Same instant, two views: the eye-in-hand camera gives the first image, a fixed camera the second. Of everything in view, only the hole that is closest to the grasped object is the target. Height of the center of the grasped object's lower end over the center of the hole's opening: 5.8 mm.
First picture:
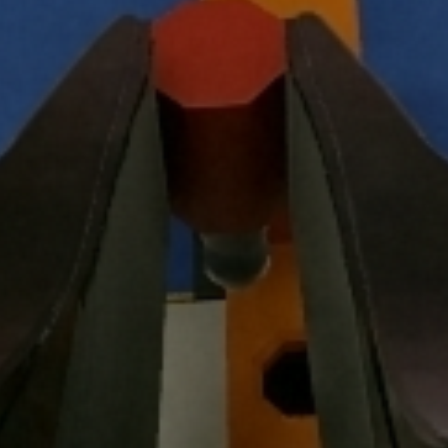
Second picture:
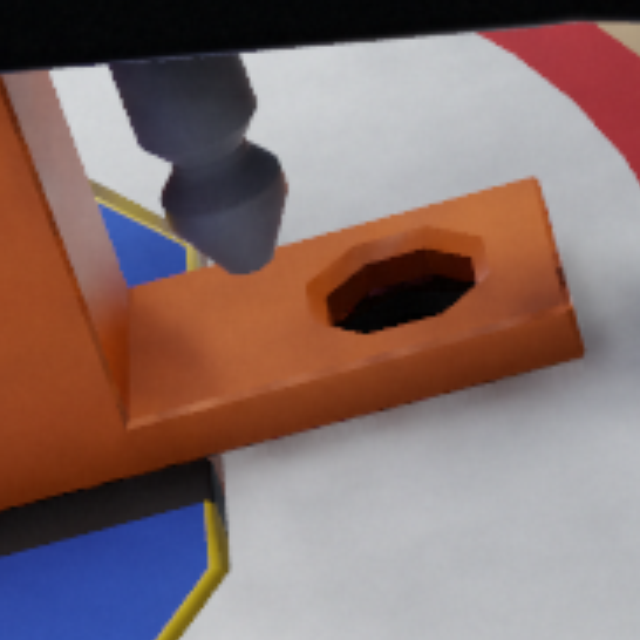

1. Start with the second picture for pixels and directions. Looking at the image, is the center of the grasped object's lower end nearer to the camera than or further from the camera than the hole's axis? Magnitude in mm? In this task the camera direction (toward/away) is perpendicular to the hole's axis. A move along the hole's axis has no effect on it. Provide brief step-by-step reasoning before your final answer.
The second picture: bottom at (251, 265), hole at (397, 280)
The first picture: bottom at (239, 282), hole at (302, 373)
Let g be the gap along the axis, d the offset away from the second picture's camera, and s the offset to the right in the second picture
s ≈ -6.5 mm
In the second picture it looks 2.8 mm out along the axis: 0.88 g + 0.48 d + 0.01 s = 2.8
In the first picture it looks -5.2 mm across the axis (right is positive): 1.0 d + 0.08 s = -5.2
Solving: g = 5.8 mm, d = -4.7 mm
=> 4.7 mm nearer
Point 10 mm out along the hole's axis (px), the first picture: (298, 310)
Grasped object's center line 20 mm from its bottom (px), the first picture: (224, 141)
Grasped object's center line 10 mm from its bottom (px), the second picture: (184, 88)
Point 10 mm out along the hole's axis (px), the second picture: (341, 108)
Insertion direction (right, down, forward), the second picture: [0.34, 0.86, 0.38]
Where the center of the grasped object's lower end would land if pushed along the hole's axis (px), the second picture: (285, 364)
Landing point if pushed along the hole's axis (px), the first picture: (242, 318)
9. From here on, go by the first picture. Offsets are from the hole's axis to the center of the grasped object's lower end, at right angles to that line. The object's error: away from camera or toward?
Away from the camera.
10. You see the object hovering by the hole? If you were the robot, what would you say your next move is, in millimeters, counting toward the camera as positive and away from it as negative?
+6.2 mm
